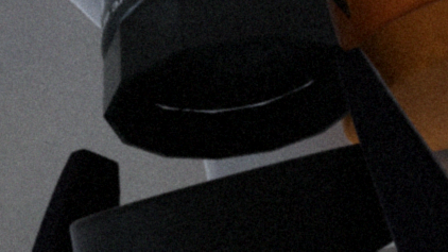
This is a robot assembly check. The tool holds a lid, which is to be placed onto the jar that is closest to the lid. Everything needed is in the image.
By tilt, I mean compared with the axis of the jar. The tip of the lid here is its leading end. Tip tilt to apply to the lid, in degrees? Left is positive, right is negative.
-7°
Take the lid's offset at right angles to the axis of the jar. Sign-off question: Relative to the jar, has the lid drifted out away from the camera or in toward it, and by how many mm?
Out away from the camera, 3.6 mm
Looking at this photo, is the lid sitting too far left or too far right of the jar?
It's sitting too far left.
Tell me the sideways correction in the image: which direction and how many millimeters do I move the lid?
Right, 5.6 mm
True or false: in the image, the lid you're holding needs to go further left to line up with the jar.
False
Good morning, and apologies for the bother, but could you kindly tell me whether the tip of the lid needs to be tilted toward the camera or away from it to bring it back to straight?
Away
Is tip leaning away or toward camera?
toward
